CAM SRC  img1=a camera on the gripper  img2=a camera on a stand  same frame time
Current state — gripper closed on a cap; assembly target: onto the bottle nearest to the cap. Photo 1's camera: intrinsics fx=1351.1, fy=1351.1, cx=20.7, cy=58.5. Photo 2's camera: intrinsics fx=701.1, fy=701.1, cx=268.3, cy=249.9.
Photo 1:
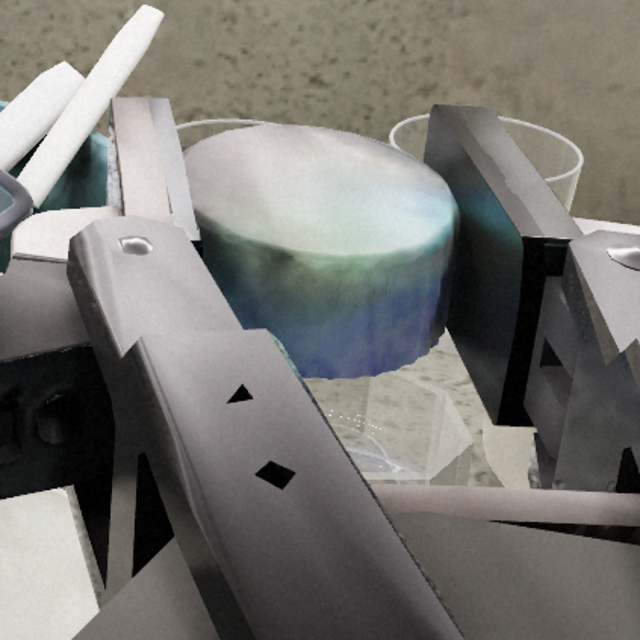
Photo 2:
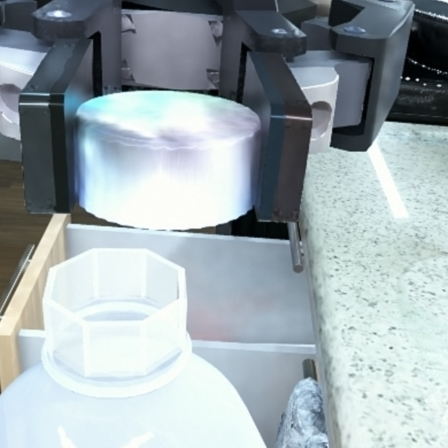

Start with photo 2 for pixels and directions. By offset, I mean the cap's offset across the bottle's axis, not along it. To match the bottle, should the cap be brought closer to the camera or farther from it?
Closer
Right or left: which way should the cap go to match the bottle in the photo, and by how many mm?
Left, 9.4 mm
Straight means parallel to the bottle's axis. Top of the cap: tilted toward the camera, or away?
Away
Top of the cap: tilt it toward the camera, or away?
Toward
